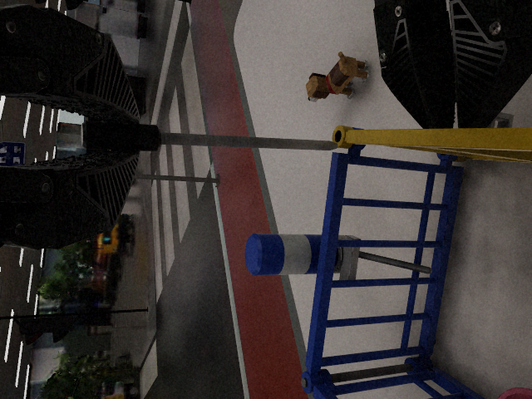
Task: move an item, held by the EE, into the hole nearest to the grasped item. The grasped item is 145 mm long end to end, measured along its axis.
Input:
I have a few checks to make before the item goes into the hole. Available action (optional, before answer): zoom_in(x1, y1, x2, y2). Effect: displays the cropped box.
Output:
zoom_in(270, 120, 370, 220)
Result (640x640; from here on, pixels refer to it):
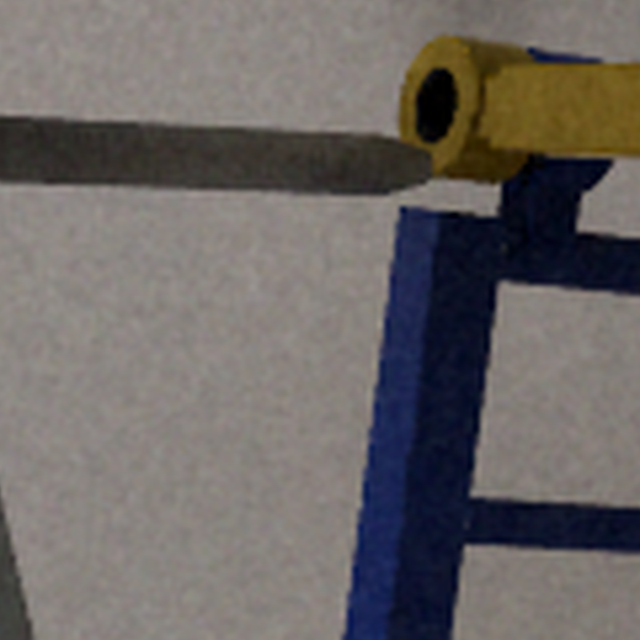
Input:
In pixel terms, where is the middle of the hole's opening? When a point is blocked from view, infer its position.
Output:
[435, 105]
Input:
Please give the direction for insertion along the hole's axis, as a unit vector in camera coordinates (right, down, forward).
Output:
[0.92, 0.05, 0.40]
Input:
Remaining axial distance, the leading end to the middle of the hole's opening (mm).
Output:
1.9 mm
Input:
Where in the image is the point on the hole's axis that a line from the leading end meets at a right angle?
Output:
[418, 103]
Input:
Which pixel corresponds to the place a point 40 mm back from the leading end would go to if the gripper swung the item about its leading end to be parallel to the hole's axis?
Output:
[50, 122]
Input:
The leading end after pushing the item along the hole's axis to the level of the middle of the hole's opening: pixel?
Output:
[439, 169]
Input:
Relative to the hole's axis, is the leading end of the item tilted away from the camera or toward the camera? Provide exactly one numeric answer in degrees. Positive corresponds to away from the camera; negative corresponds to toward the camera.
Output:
5
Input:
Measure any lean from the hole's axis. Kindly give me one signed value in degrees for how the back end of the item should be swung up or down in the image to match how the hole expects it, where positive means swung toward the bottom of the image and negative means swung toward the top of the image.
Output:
-3°
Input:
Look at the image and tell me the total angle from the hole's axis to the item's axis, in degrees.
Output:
6°
